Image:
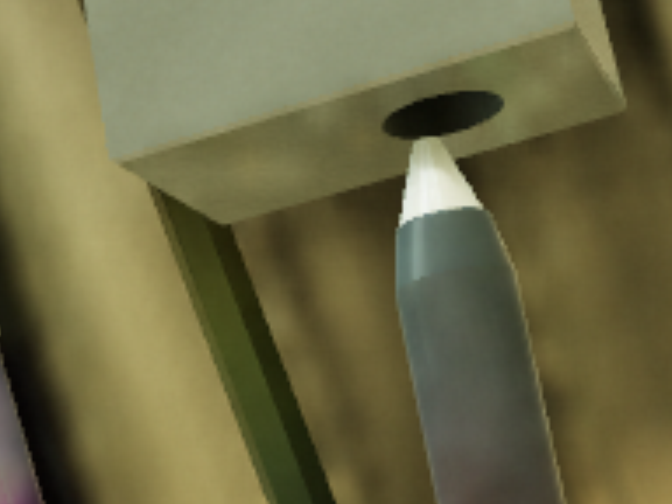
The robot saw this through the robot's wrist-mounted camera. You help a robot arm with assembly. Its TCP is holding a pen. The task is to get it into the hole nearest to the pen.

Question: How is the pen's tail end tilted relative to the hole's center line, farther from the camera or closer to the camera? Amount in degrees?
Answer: farther, 1°

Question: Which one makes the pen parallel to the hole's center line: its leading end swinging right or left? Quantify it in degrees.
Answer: left, 1°

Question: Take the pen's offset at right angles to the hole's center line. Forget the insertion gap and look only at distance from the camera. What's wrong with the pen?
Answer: Too close to the camera.

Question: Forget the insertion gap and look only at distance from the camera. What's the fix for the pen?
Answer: Move it away from the camera.
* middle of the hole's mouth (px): (442, 115)
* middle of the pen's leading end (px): (425, 140)
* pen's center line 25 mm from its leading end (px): (479, 400)
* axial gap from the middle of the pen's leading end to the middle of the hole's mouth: 3.9 mm
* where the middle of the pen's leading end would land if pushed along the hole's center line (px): (417, 101)
